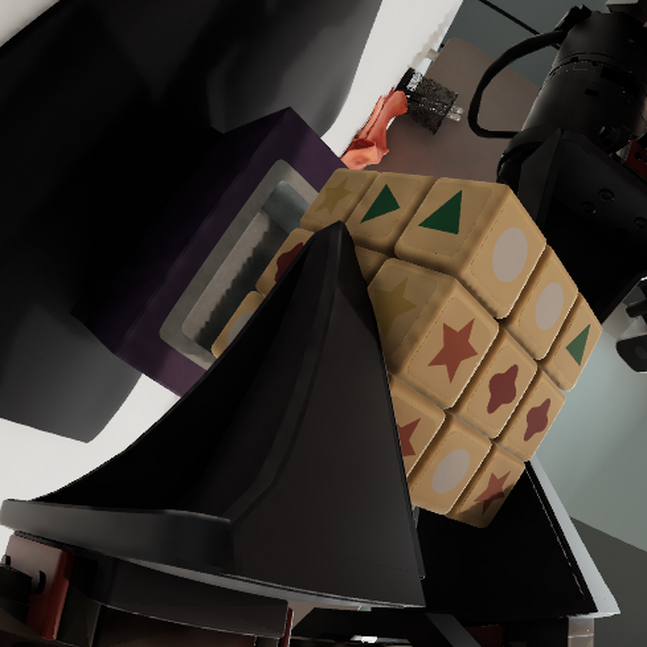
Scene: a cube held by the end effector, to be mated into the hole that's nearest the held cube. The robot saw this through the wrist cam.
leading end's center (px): (344, 310)
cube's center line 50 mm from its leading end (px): (474, 375)
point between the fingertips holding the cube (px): (408, 301)
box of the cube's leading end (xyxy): [206, 165, 450, 430]
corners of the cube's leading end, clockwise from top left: (335, 165), (450, 279), (351, 430), (206, 348)
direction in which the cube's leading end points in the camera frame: [-0.52, -0.17, 0.84]
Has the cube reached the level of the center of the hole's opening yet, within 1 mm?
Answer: no
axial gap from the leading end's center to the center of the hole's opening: 0.0324 m
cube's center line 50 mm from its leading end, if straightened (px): (490, 336)
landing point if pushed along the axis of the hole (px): (284, 299)
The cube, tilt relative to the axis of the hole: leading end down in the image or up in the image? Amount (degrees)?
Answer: up, 10.0°
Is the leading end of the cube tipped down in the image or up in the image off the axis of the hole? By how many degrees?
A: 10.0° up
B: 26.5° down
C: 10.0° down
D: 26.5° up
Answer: A
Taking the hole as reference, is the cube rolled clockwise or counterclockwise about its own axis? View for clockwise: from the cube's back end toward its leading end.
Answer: counterclockwise
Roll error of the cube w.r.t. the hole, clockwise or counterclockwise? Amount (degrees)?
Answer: counterclockwise, 2.9°
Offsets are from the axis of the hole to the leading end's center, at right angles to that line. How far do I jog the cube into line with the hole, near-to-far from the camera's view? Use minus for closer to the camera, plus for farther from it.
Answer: +4.8 mm
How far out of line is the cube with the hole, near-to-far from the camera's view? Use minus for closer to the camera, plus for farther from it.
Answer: -4.8 mm
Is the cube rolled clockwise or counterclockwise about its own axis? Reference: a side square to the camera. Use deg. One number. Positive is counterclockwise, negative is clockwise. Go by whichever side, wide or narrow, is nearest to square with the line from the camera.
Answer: -8.3
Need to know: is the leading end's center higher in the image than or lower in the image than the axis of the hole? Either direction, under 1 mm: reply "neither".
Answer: neither
